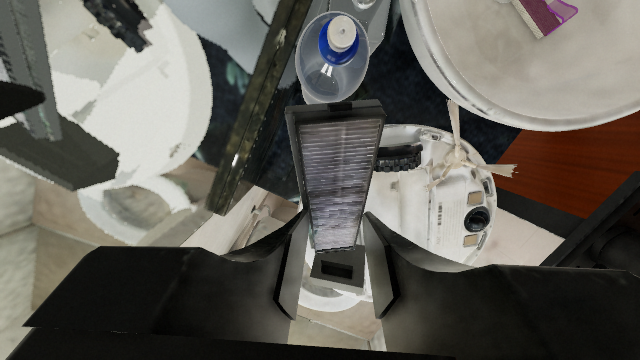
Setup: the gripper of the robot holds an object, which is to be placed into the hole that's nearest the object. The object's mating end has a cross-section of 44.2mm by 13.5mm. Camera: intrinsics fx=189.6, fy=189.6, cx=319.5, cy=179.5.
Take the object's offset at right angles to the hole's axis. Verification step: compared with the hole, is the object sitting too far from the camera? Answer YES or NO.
NO

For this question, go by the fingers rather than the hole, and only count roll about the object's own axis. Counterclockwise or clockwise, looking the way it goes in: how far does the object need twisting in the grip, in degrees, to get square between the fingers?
clockwise, 9 degrees

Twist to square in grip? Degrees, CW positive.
+9°

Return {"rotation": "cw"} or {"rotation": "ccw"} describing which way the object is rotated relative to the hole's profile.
{"rotation": "ccw"}

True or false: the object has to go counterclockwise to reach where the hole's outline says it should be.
False.

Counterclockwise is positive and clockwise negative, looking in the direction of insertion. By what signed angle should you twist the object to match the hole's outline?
-18°

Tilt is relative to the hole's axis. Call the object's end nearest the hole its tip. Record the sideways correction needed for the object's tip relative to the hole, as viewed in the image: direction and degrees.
Right, 3°

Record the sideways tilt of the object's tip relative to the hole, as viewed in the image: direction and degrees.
Left, 3°

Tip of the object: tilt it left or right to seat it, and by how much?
Right by 3°
